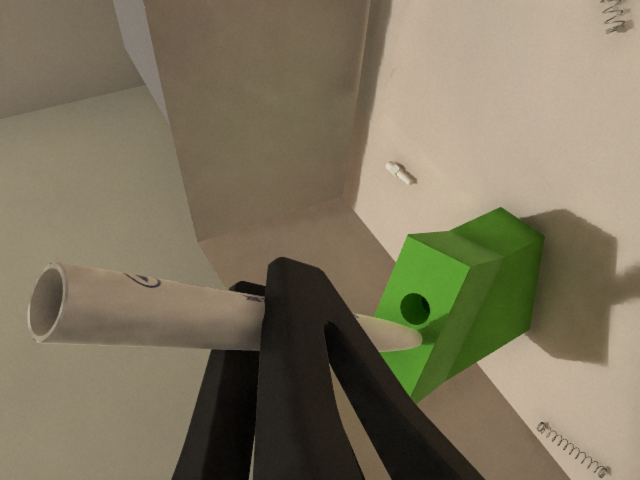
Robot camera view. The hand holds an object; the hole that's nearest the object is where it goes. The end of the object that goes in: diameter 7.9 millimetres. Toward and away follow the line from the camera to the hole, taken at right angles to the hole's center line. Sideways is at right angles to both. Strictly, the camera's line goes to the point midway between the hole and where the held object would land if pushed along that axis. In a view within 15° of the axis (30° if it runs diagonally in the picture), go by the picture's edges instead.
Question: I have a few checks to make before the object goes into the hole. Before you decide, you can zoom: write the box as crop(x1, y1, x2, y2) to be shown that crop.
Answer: crop(310, 250, 470, 410)
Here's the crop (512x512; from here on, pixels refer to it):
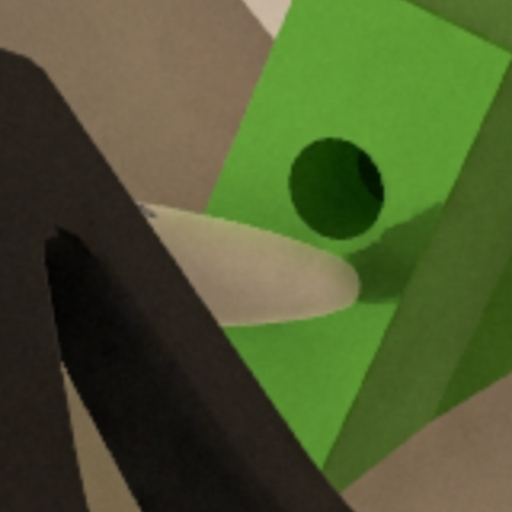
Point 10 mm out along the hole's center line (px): (288, 207)
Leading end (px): (339, 284)
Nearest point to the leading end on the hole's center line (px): (328, 191)

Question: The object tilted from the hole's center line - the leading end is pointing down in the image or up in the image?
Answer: Down
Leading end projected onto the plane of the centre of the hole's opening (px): (345, 281)
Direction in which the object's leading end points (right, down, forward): [0.60, 0.21, 0.77]
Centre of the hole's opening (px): (335, 188)

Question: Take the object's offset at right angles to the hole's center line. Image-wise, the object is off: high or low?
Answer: Low
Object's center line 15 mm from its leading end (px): (261, 277)
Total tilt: 15 degrees
